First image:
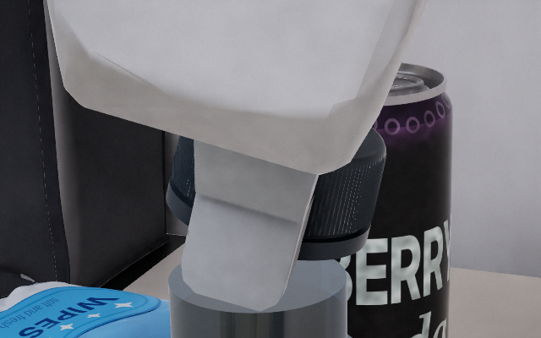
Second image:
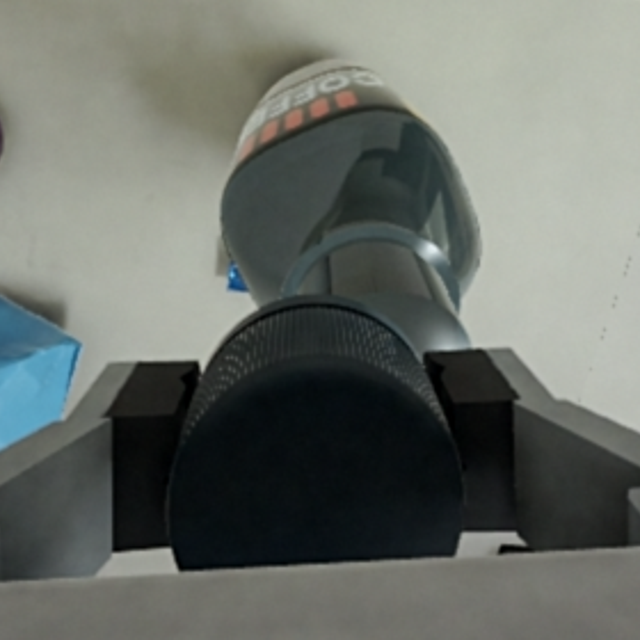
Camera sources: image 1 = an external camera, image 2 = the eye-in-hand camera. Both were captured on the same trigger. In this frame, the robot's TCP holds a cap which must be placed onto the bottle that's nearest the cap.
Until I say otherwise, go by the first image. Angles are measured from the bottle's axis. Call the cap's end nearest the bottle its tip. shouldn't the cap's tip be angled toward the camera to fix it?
yes
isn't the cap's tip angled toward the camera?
no
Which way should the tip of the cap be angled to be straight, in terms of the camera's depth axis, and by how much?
Toward the camera, 3°
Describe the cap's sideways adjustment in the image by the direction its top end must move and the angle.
Left, 13°
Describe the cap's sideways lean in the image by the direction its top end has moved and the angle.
Right, 13°
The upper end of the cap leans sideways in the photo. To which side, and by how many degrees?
Right, 13°
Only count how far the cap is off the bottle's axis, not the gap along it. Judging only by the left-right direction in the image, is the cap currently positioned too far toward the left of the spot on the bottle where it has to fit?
No
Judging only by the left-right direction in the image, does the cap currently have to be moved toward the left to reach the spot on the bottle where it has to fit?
Yes
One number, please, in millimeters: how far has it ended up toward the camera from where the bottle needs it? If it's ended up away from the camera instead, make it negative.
-13.0 mm
